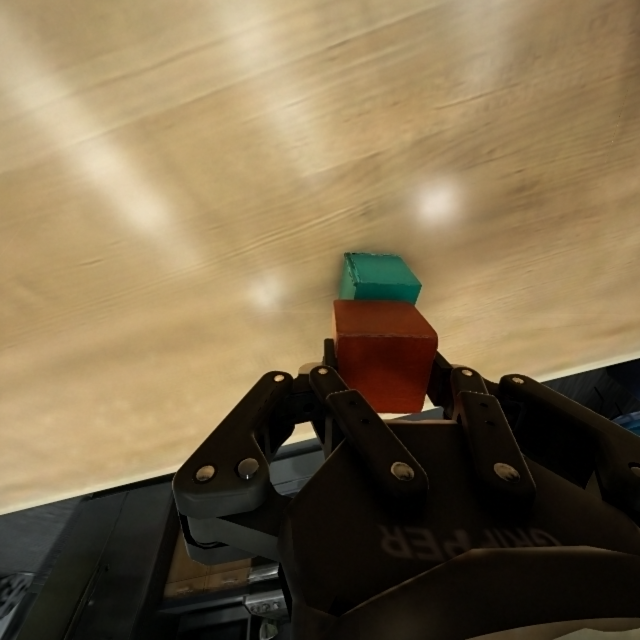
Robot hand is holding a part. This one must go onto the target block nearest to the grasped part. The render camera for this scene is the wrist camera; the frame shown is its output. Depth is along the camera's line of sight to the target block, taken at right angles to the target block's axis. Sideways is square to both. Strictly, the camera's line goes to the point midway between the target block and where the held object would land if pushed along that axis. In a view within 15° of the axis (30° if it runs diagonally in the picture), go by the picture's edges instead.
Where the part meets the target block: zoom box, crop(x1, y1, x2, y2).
crop(260, 210, 480, 430)
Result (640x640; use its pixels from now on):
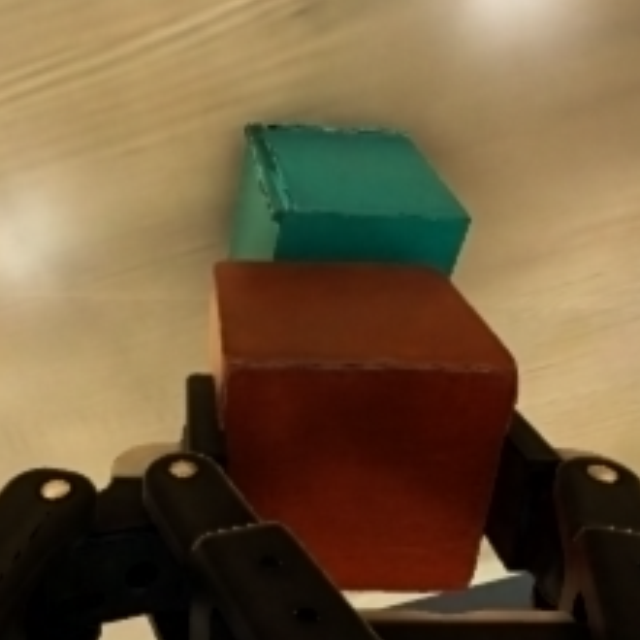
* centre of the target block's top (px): (353, 296)
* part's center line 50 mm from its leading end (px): (358, 488)
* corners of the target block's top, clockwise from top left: (277, 209), (475, 217), (419, 368), (246, 367)
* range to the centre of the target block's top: 19.0 cm
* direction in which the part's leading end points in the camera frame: [0.00, -0.42, 0.91]
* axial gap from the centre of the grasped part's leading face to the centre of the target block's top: 8.1 mm
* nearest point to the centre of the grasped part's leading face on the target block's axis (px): (363, 316)
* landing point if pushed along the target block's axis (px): (305, 337)
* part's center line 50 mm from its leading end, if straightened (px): (378, 530)
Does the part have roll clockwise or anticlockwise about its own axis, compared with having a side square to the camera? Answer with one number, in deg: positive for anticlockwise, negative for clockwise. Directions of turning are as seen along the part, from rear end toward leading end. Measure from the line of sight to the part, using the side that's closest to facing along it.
-22
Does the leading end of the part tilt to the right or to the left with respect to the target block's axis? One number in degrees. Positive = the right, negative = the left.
0
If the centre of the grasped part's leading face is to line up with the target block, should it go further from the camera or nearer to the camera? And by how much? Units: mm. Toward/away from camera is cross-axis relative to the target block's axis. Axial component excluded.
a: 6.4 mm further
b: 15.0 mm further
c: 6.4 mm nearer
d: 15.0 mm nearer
c
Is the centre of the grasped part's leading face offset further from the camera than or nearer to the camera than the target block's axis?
further
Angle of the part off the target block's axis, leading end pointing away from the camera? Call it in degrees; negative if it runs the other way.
14
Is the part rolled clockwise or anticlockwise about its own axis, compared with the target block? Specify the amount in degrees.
anticlockwise, 4 deg
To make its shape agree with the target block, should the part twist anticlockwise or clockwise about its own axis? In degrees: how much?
clockwise, 4 deg
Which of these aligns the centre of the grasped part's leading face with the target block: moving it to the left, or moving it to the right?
right
